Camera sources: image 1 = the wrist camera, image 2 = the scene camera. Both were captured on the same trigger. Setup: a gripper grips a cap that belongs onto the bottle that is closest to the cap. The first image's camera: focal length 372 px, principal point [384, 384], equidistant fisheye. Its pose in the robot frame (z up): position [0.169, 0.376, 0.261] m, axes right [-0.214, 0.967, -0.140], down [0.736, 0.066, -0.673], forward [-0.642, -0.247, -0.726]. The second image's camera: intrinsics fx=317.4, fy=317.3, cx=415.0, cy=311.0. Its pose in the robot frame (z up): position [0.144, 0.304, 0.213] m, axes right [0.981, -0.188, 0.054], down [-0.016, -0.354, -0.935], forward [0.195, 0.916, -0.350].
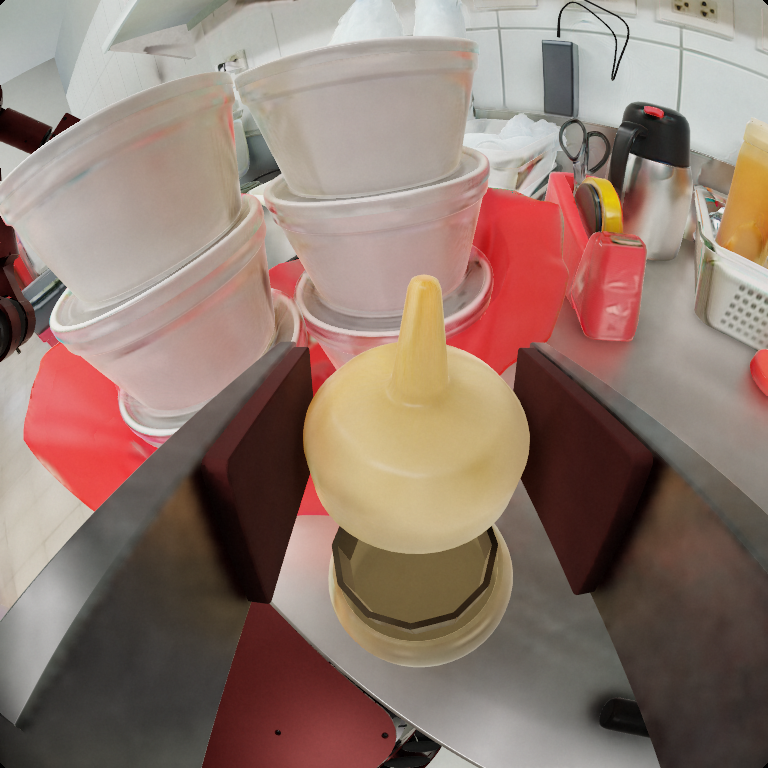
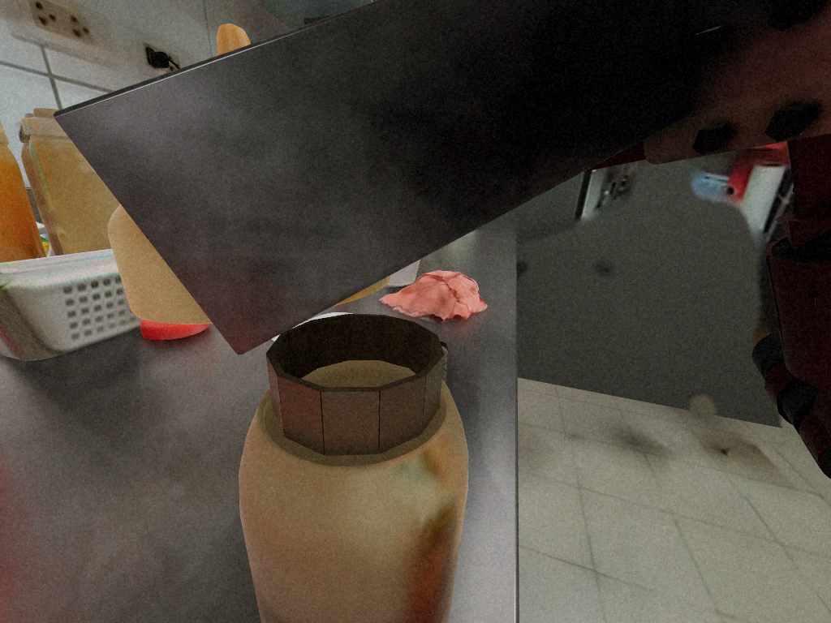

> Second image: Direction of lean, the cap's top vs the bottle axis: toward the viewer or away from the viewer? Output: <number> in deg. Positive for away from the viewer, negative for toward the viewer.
6
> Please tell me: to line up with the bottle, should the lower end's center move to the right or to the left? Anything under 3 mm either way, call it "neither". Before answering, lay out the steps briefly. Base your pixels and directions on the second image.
Lower end at [279, 290], bottle at [359, 343]
Gap along the axis ≈ 12.3 mm
Pushed straight on, it lands at [285, 349]
Its miss has a component of 74.2 px to the left
Scale that way ≈ 4.99 px/mm
Offset = 74.2 / 4.99 = 14.9 mm
Answer: right
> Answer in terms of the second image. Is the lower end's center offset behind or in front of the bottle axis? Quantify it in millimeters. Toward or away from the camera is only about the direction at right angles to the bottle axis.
0.0 mm
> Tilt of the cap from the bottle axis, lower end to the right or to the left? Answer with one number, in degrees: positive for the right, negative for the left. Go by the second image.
5
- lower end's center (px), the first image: [414, 460]
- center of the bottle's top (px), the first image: [413, 546]
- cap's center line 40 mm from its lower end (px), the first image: [424, 285]
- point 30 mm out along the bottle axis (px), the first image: [398, 486]
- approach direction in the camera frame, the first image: [0.14, 0.67, 0.73]
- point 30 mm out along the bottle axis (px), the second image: [357, 195]
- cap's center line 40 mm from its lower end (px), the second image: [233, 36]
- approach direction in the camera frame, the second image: [-0.05, 0.94, 0.35]
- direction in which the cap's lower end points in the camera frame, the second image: [0.06, 0.96, 0.28]
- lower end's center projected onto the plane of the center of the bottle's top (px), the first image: [418, 487]
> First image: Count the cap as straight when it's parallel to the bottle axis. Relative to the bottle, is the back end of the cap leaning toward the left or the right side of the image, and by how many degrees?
Toward the right side, 7 degrees
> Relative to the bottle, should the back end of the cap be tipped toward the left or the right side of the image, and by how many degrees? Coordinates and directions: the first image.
Toward the left side, 7 degrees
